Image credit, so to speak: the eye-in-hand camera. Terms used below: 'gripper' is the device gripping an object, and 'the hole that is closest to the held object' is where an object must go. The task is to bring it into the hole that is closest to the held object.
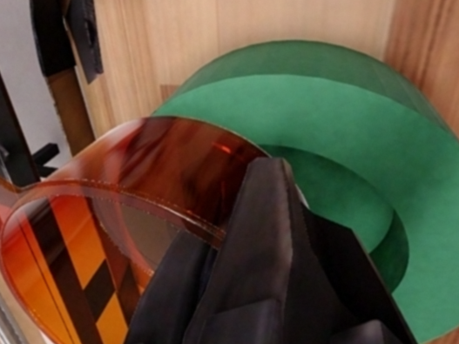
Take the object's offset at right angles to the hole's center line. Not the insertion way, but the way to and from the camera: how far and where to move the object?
10.1 mm farther from the camera
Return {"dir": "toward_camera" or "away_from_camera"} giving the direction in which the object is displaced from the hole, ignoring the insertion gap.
{"dir": "toward_camera"}
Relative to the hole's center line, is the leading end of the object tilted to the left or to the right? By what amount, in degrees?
0 degrees
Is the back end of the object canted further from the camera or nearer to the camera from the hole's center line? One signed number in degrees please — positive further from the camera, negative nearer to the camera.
0
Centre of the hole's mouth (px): [269, 243]
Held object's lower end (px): [187, 218]
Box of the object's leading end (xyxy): [89, 113, 313, 297]
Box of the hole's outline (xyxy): [164, 144, 408, 319]
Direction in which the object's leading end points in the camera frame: [0.36, -0.47, 0.81]
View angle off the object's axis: 48 degrees
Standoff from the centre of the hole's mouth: 12.0 mm
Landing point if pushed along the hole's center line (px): [198, 195]
